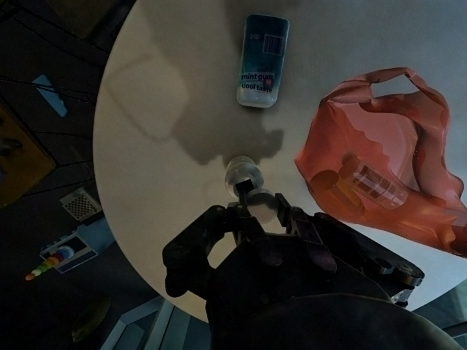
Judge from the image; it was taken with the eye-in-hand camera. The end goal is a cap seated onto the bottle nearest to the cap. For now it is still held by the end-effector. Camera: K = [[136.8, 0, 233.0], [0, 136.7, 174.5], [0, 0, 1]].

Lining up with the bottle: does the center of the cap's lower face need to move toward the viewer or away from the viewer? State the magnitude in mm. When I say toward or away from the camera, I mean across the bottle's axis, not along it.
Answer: 16.5 mm toward

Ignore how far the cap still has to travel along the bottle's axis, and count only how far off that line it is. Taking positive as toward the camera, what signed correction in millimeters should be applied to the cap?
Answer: +16.5 mm
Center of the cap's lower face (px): (259, 203)
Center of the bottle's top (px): (245, 188)
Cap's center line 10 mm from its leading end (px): (261, 207)
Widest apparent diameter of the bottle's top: 25 px
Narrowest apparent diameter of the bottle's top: 22 px
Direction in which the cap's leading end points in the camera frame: [0.02, -0.27, 0.96]

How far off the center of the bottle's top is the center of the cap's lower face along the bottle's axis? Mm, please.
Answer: Hard to tell from this far: roughly 1 to 19 mm. A closer look would help.
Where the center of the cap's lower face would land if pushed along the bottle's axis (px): (257, 197)
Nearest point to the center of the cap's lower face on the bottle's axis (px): (246, 194)
